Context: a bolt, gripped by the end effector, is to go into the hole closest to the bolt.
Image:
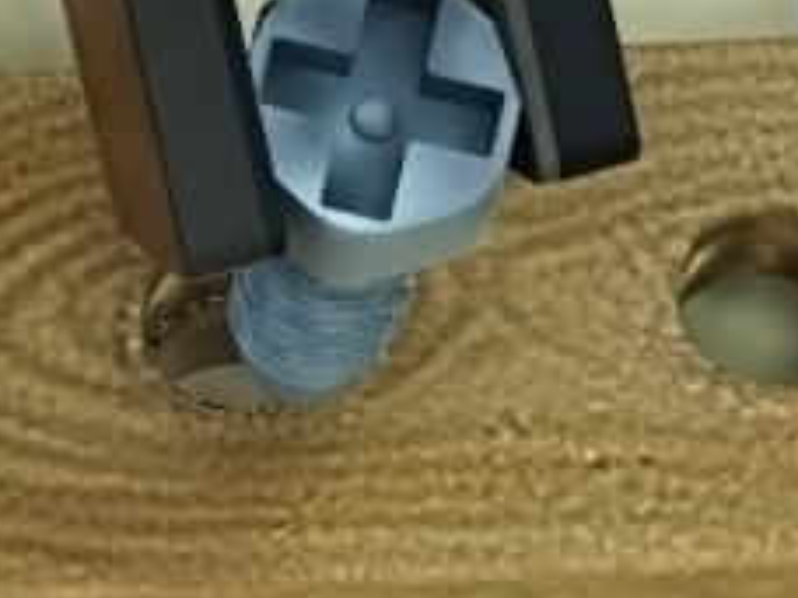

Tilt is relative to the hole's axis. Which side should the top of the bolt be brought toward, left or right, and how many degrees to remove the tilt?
Left, 3°

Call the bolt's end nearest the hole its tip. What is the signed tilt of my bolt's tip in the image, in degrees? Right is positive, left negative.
-3°

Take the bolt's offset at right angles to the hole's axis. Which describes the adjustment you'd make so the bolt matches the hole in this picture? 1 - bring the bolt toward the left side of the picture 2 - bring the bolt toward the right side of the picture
1

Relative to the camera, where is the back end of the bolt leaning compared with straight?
Toward the camera

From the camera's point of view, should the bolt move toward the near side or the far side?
Toward the far side.

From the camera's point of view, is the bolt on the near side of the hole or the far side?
The near side.
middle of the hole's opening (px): (238, 317)
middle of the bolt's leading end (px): (301, 348)
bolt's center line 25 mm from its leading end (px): (338, 233)
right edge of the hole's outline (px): (337, 328)
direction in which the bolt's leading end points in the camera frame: [-0.06, 0.24, 0.97]
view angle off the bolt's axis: 18 degrees
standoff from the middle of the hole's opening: 5 mm
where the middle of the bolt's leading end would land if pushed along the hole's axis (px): (297, 379)
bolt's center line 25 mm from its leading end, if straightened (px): (322, 171)
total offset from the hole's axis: 6 mm
